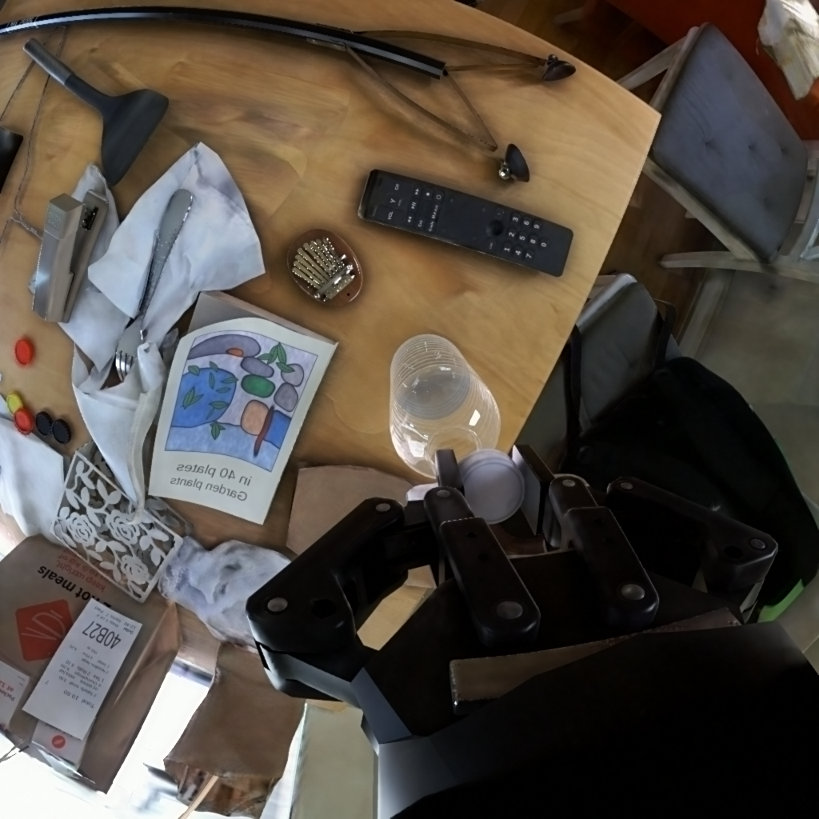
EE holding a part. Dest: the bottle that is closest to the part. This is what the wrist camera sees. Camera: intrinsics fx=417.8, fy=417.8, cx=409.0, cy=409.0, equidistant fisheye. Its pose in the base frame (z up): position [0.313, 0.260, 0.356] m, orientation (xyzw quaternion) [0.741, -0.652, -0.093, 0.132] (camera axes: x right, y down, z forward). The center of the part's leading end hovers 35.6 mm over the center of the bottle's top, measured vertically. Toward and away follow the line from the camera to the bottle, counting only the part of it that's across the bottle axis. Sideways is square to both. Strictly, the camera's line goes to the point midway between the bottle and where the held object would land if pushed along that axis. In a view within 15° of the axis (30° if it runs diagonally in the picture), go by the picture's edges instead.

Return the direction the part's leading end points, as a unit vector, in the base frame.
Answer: [-0.17, -0.05, -0.99]
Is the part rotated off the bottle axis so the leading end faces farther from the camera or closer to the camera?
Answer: farther
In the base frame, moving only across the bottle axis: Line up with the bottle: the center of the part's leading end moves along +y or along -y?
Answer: +y
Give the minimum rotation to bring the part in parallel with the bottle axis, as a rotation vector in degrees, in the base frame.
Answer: [3, -10, 0]
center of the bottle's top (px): [453, 452]
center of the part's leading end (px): [485, 482]
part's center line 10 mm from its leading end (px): [490, 491]
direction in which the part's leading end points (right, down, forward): [-0.01, -0.15, 0.99]
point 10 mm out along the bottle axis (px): [456, 461]
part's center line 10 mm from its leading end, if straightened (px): [490, 495]
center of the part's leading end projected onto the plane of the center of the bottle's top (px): [470, 447]
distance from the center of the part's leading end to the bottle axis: 8 mm
